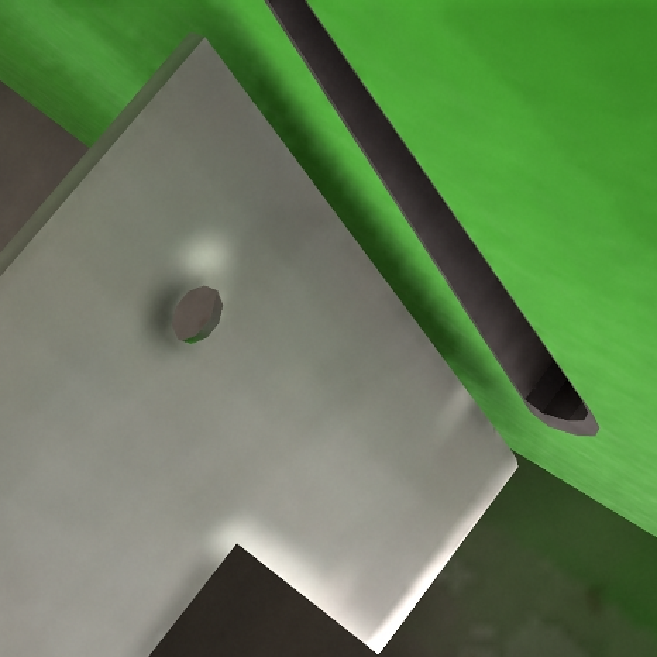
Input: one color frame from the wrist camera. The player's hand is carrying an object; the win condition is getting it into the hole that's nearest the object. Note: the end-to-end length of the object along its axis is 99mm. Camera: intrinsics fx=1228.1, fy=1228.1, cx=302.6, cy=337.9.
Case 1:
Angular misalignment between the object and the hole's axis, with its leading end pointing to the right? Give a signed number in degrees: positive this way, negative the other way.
0.5
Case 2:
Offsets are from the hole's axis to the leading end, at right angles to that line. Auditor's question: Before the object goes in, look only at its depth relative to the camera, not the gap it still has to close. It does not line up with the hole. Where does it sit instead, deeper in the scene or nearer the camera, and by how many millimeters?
Deeper in the scene, 12 mm
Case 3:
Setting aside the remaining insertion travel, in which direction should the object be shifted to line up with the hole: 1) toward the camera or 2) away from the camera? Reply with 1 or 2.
1
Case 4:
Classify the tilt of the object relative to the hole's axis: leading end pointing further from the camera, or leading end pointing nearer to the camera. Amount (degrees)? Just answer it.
Further, 1.0°
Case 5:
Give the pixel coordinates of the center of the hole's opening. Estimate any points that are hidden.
(444, 222)
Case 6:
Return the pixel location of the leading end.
(406, 316)
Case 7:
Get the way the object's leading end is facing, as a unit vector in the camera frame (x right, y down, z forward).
[0.62, -0.77, 0.16]
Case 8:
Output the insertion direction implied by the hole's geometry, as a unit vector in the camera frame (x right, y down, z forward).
[0.61, -0.78, 0.14]
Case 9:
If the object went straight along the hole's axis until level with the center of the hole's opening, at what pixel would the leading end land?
(434, 280)
